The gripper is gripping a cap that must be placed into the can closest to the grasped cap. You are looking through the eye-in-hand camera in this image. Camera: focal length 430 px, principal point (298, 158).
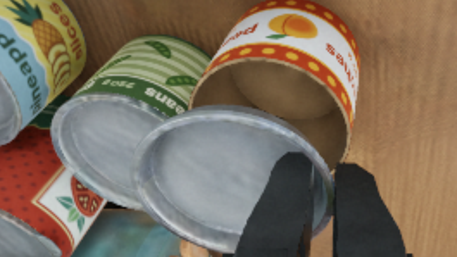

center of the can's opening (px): (268, 131)
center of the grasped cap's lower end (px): (238, 176)
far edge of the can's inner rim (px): (248, 181)
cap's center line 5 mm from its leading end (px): (235, 187)
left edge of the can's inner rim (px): (192, 102)
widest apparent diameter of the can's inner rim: 160 px
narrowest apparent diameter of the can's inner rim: 121 px
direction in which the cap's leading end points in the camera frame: [0.09, -0.68, 0.73]
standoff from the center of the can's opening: 30.3 mm
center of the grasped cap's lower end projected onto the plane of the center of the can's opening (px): (259, 123)
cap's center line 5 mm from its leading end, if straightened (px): (234, 187)
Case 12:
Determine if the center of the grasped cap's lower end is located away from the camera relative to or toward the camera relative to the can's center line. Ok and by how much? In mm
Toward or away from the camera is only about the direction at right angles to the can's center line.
toward, 2.3 mm
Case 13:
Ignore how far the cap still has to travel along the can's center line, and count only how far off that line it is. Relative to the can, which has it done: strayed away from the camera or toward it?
toward
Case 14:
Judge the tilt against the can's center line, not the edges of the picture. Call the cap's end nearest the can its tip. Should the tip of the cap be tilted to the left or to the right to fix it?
The tip should be tilted to the right.
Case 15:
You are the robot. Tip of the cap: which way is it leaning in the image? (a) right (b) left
b
